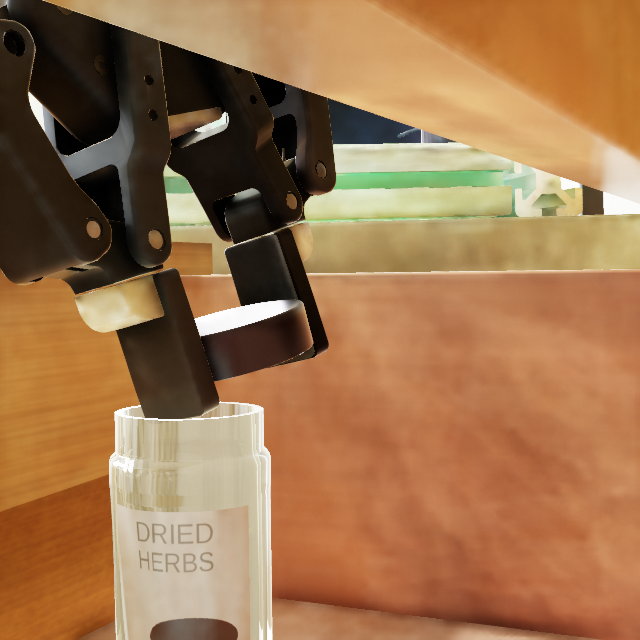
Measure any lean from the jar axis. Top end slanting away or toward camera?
toward

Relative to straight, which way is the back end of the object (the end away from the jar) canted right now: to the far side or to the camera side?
Camera side

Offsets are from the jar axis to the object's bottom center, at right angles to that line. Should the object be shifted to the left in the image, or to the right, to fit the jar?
It should be shifted to the left.

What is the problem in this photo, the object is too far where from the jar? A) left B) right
B

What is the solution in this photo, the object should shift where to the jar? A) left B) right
A

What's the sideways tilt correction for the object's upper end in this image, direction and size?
Right, 13°

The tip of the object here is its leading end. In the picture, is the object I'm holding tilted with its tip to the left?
No

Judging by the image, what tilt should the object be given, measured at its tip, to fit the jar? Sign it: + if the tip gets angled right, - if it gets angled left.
-13°

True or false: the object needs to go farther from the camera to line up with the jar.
False

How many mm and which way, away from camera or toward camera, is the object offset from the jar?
12.6 mm away from the camera.
